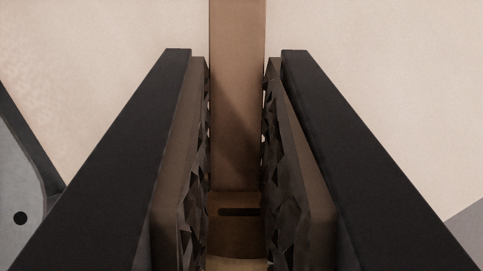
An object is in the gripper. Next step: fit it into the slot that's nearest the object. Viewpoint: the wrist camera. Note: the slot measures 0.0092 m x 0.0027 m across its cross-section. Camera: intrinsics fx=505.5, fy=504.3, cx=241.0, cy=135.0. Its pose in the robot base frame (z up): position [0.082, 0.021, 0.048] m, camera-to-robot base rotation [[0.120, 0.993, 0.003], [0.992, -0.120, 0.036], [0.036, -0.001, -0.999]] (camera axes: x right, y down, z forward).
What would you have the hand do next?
Shift the object 1.8 mm right and 2.0 mm to the near side. Then guide it straight in.
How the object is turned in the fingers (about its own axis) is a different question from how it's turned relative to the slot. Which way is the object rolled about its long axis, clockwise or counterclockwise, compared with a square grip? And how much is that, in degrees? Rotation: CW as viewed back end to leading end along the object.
counterclockwise, 2°
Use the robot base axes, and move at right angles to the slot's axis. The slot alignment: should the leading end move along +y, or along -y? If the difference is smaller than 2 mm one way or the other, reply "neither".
neither
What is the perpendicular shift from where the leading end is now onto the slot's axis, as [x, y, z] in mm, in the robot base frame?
[1.0, 1.6, 2.0]
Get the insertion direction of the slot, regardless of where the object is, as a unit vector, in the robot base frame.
[0.92, -0.12, -0.37]
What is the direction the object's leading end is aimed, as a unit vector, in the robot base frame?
[0.93, -0.12, -0.35]
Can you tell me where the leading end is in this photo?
(234, 191)
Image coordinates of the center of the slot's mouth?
(244, 212)
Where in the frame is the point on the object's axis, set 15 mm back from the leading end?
(235, 105)
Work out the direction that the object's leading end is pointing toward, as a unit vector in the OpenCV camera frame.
[-0.02, 0.94, 0.35]
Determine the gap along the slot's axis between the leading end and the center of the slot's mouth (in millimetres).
2.8 mm
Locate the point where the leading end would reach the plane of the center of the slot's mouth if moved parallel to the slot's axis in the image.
(234, 205)
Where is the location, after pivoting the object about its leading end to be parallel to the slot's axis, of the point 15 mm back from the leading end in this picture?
(236, 106)
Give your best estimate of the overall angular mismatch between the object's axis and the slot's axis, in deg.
1°
